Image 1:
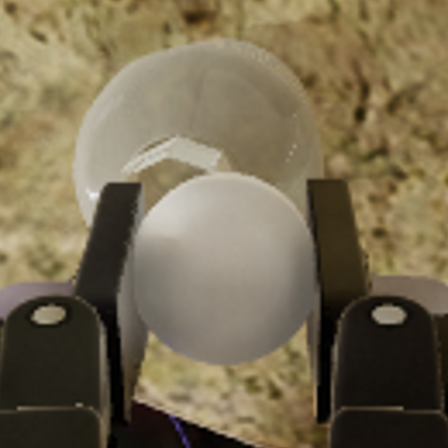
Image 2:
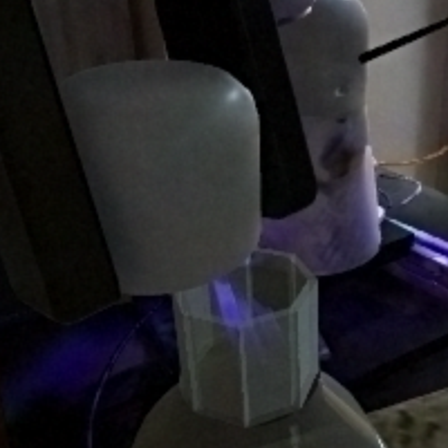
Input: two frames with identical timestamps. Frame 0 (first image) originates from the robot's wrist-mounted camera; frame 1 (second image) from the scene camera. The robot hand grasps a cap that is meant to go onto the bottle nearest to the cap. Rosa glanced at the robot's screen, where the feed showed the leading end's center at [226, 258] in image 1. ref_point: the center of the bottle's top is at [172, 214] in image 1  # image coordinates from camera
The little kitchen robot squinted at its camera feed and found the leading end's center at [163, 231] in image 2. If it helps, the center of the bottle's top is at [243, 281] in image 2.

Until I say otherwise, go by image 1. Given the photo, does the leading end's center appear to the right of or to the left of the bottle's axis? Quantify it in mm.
Right, 10.1 mm
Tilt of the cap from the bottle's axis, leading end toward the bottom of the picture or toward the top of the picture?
Down
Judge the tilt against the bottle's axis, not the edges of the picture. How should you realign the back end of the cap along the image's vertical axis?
Tilt it down
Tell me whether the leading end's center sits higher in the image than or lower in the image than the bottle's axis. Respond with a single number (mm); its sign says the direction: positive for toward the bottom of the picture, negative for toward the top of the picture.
+5.3
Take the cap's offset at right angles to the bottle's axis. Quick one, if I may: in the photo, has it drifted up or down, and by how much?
Down, 5.3 mm
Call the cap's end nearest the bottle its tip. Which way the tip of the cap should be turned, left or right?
It should be turned to the right.
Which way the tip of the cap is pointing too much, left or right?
It points too much to the left.
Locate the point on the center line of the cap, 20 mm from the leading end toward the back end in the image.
[222, 275]
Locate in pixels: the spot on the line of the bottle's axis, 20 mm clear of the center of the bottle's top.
[158, 239]
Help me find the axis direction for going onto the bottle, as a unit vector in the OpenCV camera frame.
[0.07, -0.08, 0.99]
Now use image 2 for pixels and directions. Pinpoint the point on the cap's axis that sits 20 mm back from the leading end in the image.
[150, 103]
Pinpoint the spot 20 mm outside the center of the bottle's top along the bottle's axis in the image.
[235, 162]
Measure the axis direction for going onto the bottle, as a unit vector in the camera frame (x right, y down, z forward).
[0.04, 0.93, 0.36]
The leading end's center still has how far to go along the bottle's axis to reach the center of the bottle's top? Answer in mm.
10.5 mm
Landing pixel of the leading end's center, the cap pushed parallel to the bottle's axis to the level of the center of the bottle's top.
[171, 292]
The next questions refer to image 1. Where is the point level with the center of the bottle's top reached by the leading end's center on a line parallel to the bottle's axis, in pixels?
[229, 244]
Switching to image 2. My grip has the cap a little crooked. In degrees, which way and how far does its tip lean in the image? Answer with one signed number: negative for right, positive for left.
2°
